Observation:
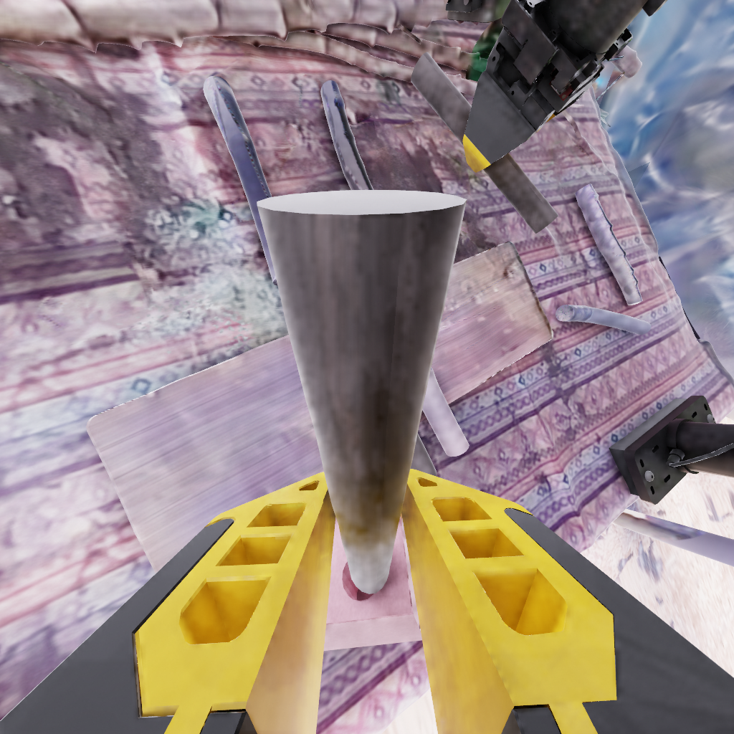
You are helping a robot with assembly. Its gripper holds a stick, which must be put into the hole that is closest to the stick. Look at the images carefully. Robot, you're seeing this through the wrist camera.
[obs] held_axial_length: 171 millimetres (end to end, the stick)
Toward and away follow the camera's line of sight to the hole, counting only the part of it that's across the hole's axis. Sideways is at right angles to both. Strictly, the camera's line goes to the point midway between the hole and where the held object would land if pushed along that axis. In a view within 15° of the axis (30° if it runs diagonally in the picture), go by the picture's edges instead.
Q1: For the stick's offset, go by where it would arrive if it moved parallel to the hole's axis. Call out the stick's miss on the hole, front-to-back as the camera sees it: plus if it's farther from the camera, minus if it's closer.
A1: -3.4 mm

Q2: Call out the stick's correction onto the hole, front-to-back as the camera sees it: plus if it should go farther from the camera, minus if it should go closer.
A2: +3.4 mm

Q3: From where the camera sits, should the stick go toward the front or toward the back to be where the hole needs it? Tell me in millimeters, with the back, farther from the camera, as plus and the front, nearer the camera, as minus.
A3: +3.4 mm

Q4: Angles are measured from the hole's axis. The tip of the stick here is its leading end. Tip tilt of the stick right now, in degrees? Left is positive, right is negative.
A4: +5°

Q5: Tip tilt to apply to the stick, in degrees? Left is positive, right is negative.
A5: -5°

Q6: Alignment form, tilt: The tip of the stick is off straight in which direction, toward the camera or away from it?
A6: The tip is off straight by 19° away from the camera.

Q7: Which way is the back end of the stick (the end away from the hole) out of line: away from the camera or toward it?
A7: Toward it

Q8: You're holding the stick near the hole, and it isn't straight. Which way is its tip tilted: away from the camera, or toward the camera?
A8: away

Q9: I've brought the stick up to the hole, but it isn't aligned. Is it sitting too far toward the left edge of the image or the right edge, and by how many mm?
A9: The right edge, 5.2 mm
